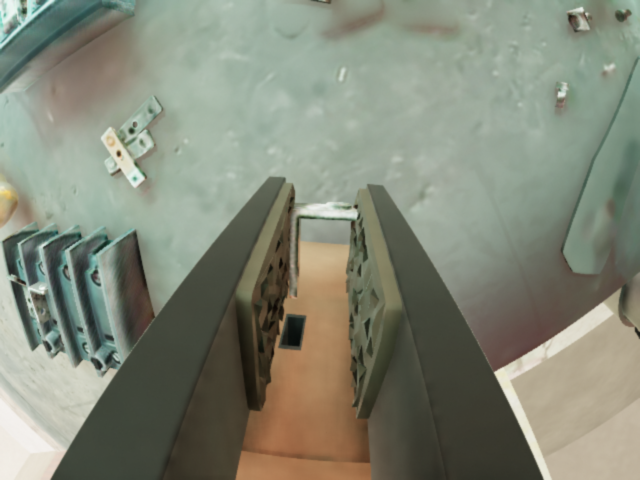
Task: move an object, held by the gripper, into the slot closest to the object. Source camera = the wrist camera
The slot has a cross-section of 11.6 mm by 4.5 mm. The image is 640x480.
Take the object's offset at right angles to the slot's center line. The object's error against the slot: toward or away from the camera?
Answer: Away
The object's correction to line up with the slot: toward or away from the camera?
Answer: Toward
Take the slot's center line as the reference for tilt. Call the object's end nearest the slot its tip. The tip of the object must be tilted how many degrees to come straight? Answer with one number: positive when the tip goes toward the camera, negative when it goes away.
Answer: -8°
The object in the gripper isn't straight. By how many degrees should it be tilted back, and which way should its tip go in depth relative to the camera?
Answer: 8°, tip away from the camera
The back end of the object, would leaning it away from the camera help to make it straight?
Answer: No
